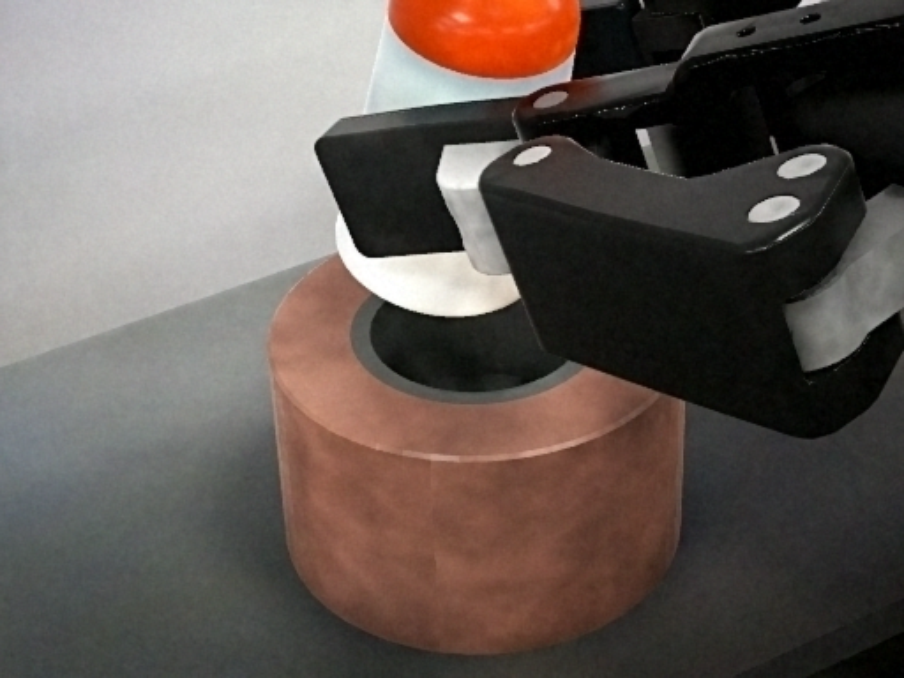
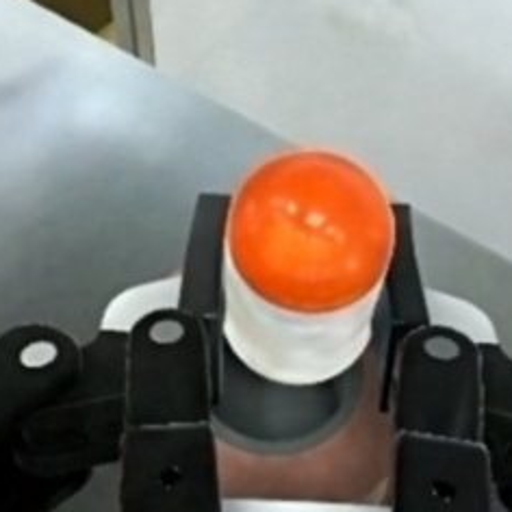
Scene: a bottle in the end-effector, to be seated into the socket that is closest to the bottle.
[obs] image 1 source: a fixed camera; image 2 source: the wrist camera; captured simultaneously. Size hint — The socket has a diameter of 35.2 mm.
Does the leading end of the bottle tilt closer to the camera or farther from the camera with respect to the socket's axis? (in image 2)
farther
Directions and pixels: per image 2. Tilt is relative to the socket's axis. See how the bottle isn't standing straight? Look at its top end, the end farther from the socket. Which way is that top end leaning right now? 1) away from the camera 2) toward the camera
2
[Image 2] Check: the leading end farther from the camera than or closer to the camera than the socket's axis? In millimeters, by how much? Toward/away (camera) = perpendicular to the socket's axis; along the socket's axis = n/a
farther, 9.6 mm
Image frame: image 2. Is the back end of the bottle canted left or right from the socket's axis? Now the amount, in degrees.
0°
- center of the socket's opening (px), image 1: (476,328)
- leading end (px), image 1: (437,252)
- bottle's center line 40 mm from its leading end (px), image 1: (476,54)
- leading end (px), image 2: (297,309)
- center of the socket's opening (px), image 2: (273,365)
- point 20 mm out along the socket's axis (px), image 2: (278,322)
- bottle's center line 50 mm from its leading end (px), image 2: (312,224)
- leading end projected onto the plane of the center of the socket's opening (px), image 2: (294,329)
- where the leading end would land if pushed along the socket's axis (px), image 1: (440,301)
